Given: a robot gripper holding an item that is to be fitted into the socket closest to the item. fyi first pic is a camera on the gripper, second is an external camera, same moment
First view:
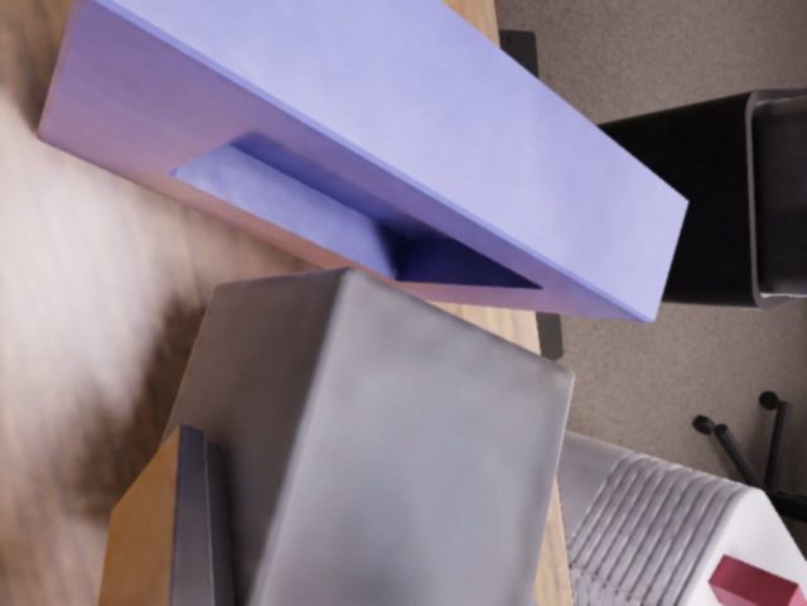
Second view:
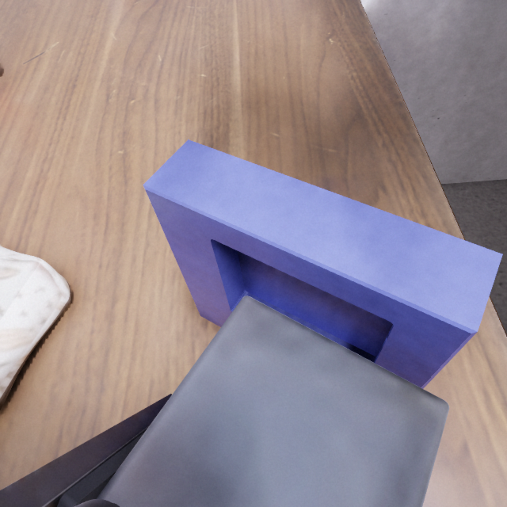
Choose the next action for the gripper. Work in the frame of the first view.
Swing the item's back end 4 deg left and 5 deg farther from the camera, pivoting on its leading end. Roll it 4 deg counterclockwise, as seen from its back end. Move the item 13.9 mm left and 9.1 mm closer to the camera. Then slide it straight in.
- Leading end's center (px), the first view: (392, 324)
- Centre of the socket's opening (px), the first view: (347, 228)
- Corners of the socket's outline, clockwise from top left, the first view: (166, 173), (253, 128), (547, 289), (396, 281)
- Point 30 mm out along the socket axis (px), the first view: (288, 387)
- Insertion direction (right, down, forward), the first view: [0.32, -0.94, 0.14]
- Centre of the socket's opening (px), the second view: (293, 316)
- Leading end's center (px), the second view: (323, 378)
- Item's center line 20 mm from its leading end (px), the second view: (291, 441)
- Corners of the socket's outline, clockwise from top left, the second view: (209, 237), (394, 323), (364, 383), (230, 311)
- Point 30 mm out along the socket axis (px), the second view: (243, 400)
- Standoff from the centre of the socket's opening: 12.7 mm
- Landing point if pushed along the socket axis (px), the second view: (341, 342)
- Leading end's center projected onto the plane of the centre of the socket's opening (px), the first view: (413, 263)

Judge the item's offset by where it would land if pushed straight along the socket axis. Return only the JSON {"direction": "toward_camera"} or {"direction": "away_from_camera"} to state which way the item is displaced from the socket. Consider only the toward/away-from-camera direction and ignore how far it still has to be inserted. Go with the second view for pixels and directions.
{"direction": "toward_camera"}
